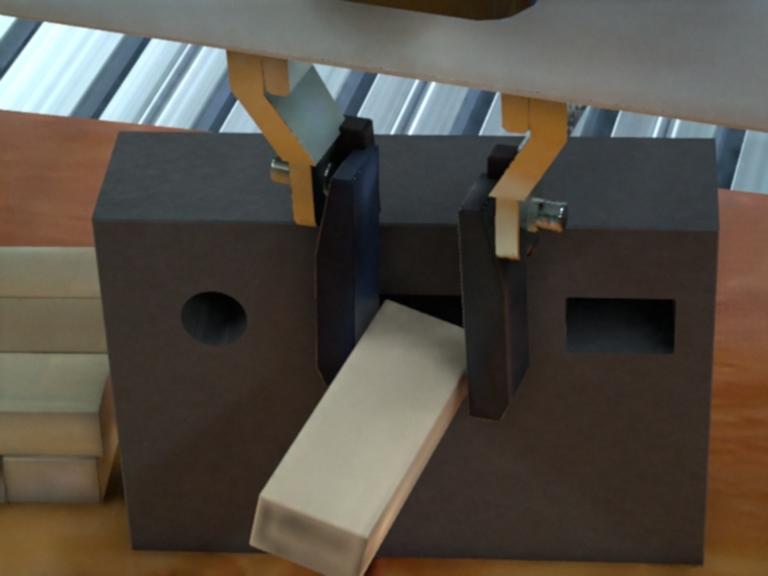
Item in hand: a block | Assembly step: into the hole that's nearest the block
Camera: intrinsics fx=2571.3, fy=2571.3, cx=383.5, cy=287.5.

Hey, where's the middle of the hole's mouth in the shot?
[415, 322]
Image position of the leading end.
[429, 341]
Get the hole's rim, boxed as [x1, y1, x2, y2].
[360, 293, 470, 350]
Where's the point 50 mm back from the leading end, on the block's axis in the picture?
[351, 470]
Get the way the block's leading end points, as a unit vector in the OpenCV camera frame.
[0.34, -0.53, 0.78]
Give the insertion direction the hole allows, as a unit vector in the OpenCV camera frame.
[0.08, -0.57, 0.82]
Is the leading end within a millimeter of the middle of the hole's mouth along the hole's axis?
No
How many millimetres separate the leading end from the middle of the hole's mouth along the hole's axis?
8.5 mm
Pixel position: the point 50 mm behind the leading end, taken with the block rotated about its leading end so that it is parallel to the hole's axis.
[413, 481]
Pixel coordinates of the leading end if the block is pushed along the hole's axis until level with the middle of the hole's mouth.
[431, 319]
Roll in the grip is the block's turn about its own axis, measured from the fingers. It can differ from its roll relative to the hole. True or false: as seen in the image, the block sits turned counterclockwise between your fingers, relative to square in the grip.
False
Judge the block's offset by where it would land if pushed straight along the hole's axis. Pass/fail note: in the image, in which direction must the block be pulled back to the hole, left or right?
Left
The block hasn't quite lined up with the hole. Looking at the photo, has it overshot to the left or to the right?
It has overshot to the right.
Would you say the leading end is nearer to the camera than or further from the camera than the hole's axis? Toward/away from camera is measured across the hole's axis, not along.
Nearer
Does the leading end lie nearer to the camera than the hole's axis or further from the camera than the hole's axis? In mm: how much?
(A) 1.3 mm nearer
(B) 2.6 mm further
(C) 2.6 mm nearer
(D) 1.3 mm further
A
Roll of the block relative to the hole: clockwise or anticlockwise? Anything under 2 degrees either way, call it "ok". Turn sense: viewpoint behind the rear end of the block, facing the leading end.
Clockwise
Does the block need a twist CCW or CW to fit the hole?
It needs a 13° twist CCW.
